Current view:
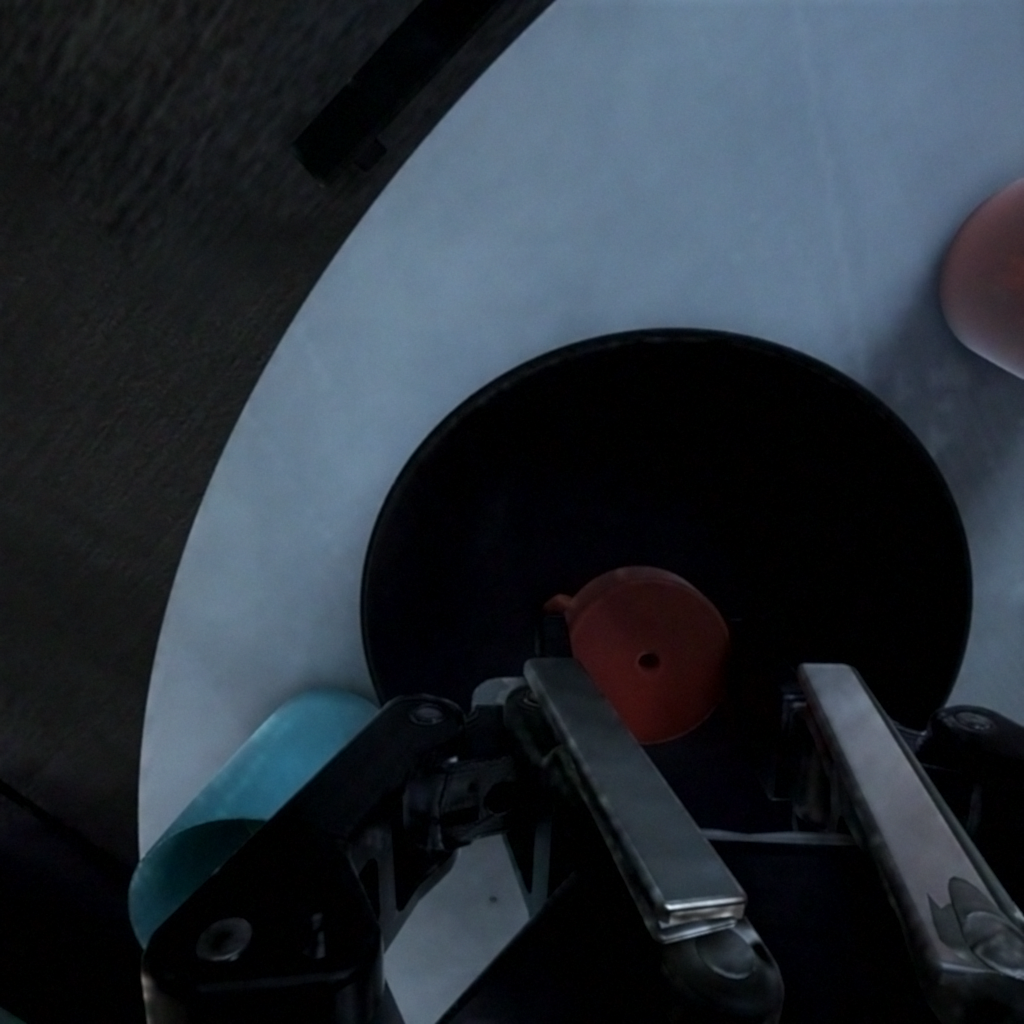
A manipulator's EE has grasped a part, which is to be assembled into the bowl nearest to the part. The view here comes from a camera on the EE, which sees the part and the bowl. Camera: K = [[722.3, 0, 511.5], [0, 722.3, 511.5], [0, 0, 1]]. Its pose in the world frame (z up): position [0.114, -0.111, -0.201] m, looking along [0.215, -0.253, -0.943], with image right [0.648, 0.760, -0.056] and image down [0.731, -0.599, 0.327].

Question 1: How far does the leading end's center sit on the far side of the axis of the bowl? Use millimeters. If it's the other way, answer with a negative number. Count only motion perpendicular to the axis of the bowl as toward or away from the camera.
-16.0

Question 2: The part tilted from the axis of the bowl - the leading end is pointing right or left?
left

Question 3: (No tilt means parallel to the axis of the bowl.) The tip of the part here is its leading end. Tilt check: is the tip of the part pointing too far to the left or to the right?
left
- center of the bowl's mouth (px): [653, 635]

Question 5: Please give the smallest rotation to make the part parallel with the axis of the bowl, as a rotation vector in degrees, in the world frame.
[11, 5, 0]
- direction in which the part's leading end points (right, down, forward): [-0.03, -0.14, 0.99]
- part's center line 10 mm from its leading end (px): [644, 658]

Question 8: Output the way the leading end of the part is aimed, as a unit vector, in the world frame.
[0.09, -0.19, -0.98]
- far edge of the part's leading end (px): [655, 717]

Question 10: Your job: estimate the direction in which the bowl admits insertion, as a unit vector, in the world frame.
[0.00, 0.00, -1.00]
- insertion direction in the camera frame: [0.06, -0.33, 0.94]

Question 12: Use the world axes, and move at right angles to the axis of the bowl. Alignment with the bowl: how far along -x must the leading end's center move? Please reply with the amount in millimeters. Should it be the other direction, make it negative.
-16.6
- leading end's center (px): [635, 644]
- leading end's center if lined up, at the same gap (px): [670, 697]

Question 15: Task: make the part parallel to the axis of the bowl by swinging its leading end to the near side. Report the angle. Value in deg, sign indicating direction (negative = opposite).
+9

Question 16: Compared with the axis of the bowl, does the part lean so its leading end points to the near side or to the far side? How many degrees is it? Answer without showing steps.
9 deg to the far side
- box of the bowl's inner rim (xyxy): [366, 337, 958, 863]
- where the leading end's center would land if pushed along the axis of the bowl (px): [624, 588]
